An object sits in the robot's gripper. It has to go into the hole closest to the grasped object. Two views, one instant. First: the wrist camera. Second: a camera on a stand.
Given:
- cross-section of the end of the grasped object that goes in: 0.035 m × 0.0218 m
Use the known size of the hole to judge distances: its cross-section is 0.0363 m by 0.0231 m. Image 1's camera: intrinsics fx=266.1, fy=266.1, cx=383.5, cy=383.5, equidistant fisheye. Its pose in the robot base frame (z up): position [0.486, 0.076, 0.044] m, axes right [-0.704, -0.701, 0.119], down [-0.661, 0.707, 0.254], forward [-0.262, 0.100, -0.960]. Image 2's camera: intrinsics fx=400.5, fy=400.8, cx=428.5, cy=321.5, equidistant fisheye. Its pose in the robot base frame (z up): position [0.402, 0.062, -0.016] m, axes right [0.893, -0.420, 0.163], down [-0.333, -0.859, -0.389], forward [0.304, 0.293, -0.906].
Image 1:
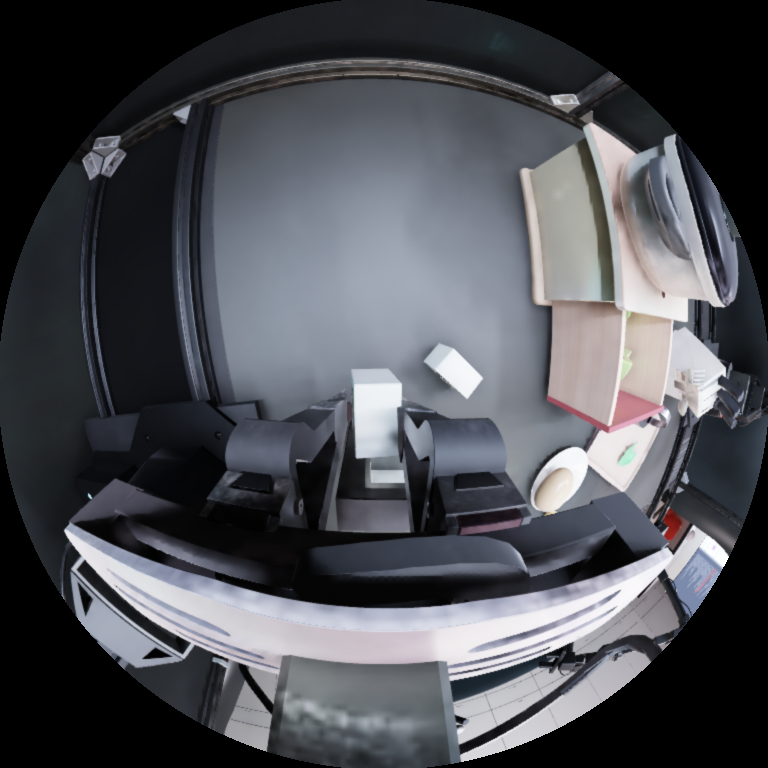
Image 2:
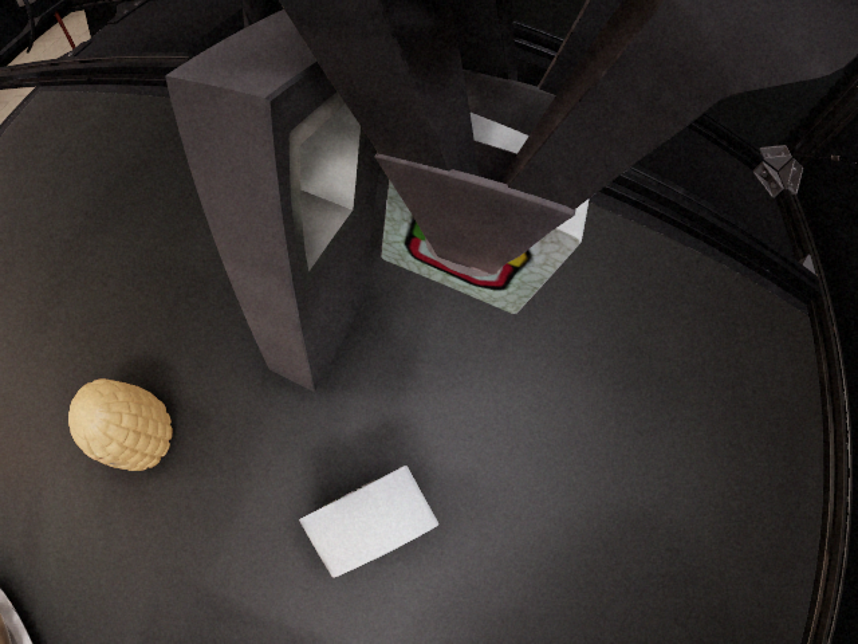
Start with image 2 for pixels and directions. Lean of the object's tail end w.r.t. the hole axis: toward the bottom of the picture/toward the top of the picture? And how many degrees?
Up, 1°
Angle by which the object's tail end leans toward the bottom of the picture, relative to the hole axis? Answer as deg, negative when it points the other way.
-1
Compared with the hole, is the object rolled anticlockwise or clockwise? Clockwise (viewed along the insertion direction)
Anticlockwise
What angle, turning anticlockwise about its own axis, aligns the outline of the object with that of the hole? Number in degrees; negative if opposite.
-7
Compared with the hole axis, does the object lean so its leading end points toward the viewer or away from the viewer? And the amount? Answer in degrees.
Toward, 1°
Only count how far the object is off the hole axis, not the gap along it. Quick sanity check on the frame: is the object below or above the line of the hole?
Above
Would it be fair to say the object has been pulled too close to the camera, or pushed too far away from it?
pushed
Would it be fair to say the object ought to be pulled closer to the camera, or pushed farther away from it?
pulled
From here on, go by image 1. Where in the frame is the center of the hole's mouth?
[391, 463]
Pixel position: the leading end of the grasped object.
[373, 442]
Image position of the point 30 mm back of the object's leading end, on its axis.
[373, 387]
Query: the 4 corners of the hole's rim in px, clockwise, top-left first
[370, 447], [408, 448], [417, 482], [370, 482]
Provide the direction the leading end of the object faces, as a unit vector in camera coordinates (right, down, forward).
[-0.01, 0.97, 0.25]
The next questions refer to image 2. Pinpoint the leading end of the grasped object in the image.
[403, 183]
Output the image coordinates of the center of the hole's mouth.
[332, 185]
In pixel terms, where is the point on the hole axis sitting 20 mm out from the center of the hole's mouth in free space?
[419, 220]
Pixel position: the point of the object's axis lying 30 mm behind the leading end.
[528, 235]
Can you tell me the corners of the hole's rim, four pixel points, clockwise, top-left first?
[297, 147], [364, 87], [353, 209], [307, 274]
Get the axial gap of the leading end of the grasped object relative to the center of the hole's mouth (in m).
0.0123 m
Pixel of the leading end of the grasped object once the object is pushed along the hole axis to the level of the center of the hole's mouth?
[354, 164]
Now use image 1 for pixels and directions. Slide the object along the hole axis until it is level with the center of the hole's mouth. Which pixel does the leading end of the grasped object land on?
[372, 461]
